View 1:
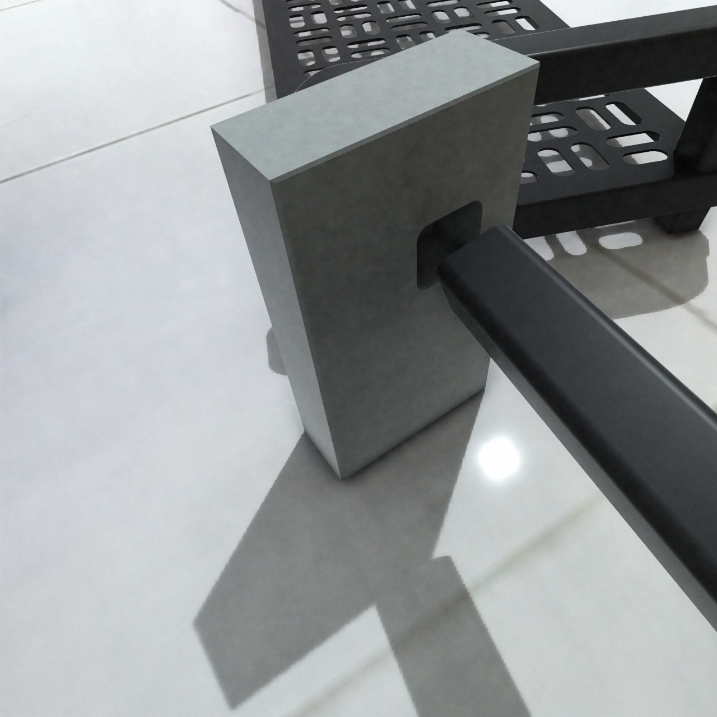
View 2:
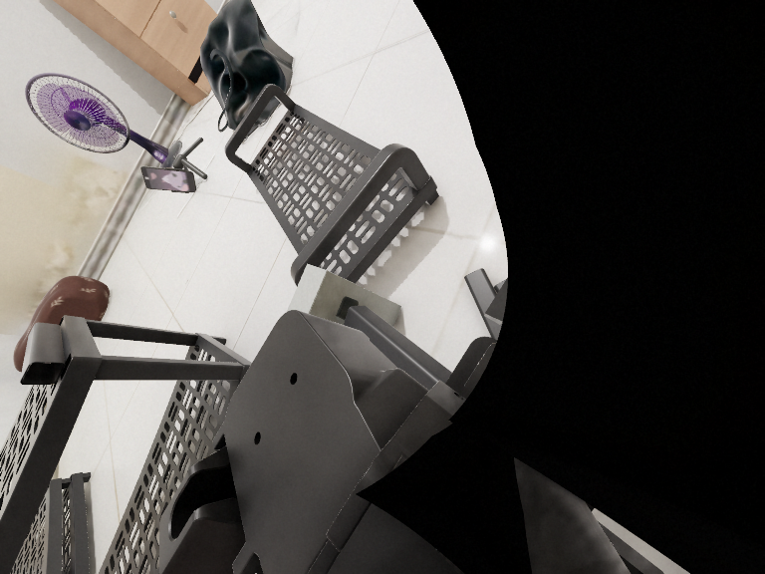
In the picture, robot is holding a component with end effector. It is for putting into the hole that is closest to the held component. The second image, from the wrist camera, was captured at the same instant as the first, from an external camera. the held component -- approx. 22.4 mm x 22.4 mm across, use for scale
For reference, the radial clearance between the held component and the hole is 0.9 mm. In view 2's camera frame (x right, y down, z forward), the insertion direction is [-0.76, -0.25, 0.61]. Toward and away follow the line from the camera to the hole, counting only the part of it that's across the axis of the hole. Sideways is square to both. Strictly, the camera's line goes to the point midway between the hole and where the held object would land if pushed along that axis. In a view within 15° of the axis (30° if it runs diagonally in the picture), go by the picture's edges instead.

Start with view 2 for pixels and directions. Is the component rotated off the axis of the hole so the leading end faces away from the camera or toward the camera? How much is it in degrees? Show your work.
Leading end at (355, 315)
50 mm back along its center line: (389, 344)
If it were straight, that would be at (395, 334)
The difference has a component of 1.3 px toward the camera
At about 0.62 px/mm, that's 1.3 / 0.62 = 2.1 mm
Its back end leans asin(2.1 / 50) = 2° that way, so its leading end points away from the camera
Answer: Away, 2 deg
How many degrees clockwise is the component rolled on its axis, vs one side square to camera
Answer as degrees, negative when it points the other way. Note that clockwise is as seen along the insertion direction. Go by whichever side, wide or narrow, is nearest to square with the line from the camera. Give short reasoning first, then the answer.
Across its leading end, its midline runs from (351, 325) to (358, 305)
Square to the camera, that would run from (347, 324) to (362, 306)
So it's rolled about 33° counterclockwise
Answer: -33
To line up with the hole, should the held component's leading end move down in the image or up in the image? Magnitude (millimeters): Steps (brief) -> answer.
Leading end at (355, 315), hole at (347, 309)
Gap along the axis ≈ 14.5 mm
Pushed straight in, it lands at (345, 311)
Its miss has a component of 2.4 px down in the image
Scale that way ≈ 1.01 px/mm
Offset = 2.4 / 1.01 = 2.4 mm
Answer: Up, 2.4 mm
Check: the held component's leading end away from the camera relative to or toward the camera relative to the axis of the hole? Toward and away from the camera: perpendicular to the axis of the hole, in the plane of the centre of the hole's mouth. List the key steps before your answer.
View 2: leading end at (355, 315), hole at (347, 309)
View 1: leading end at (477, 269), hole at (449, 247)
Let g be the gap along the axis, d the offset away from view 2's camera, and s the offset downward in view 2
s ≈ 2.4 mm
In view 2 it looks 9.0 mm out along the axis: 0.73 g + 0.68 d = 9.0
In view 1 it looks 0.1 mm across the axis (down is positive): 0.69 d + 0.73 s = 0.1
Solving: g = 14.6 mm, d = -2.4 mm
Answer: Toward
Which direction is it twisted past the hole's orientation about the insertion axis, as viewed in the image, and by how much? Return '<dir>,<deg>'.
counterclockwise,18
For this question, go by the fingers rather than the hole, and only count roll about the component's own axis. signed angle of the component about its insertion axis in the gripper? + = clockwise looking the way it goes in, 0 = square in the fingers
-19°
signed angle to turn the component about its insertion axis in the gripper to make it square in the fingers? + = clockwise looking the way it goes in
+19°
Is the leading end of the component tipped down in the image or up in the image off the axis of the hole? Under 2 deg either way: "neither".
Up
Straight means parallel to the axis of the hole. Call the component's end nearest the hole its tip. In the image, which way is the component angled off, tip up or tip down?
Tip up
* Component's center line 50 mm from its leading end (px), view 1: (600, 398)
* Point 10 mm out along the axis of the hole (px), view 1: (472, 264)
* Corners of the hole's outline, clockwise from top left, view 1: (416, 230), (484, 195), (476, 260), (416, 294)
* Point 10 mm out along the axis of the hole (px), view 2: (354, 312)
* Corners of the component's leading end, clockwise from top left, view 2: (348, 305), (367, 305), (360, 324), (342, 326)
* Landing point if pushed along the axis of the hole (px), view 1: (443, 243)
